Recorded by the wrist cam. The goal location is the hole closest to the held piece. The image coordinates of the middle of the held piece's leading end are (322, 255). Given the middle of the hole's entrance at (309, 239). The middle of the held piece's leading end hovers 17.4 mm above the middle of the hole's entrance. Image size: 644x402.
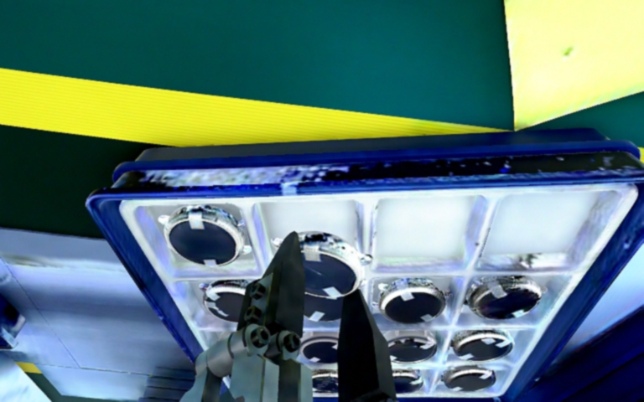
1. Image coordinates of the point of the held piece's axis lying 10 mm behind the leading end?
(318, 272)

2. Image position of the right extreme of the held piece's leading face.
(362, 263)

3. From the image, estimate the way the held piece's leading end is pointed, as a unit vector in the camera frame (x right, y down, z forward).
[0.19, -0.69, 0.69]

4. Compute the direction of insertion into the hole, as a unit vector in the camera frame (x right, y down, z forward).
[0.04, -0.66, 0.75]

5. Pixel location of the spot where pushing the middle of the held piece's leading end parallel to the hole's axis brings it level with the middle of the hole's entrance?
(323, 231)

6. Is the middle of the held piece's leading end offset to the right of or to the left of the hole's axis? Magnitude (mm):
right, 7.3 mm

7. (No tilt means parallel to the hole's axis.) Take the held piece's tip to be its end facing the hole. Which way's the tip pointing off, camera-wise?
Toward the camera.

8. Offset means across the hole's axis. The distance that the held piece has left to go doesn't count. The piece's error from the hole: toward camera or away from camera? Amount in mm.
Toward camera, 7.6 mm.

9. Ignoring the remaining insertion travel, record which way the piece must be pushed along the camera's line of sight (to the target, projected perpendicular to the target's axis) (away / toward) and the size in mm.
Away, 7.6 mm

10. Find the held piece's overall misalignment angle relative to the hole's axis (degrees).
9 degrees
